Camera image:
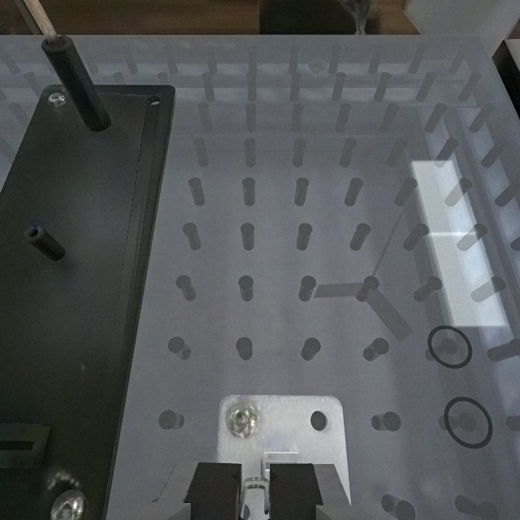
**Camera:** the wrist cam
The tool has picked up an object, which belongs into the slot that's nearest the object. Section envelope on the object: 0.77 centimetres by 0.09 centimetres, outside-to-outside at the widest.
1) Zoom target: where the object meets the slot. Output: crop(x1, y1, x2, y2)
crop(180, 390, 310, 520)
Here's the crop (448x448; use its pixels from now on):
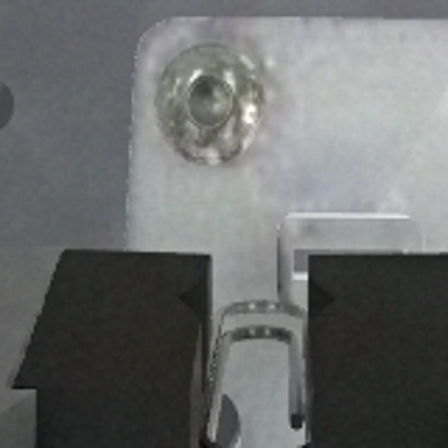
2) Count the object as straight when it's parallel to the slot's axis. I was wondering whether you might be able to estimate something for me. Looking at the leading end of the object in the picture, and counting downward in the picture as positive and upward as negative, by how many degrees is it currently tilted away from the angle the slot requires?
-6°
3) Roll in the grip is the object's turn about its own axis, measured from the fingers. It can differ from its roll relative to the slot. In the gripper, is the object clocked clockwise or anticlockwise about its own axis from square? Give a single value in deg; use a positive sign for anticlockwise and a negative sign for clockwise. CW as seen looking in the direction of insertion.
0
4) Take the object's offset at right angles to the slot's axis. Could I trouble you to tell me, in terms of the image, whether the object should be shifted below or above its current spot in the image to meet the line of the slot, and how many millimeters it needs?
Above, 2.5 mm
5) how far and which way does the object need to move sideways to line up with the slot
7.3 mm right
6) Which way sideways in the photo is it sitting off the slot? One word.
left
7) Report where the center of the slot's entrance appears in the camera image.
(351, 265)
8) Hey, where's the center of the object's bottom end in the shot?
(263, 305)
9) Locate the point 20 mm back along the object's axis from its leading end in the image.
(256, 381)
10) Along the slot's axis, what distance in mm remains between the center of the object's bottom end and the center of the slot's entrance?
Can't tell exactly when looking along the axis: probably 0 to 12 mm. A look from the side would help.
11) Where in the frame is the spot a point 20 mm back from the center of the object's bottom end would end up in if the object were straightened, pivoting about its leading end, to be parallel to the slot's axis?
(259, 341)
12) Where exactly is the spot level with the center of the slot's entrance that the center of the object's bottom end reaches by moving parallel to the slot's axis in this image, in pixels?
(264, 299)
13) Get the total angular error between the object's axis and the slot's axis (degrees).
6°
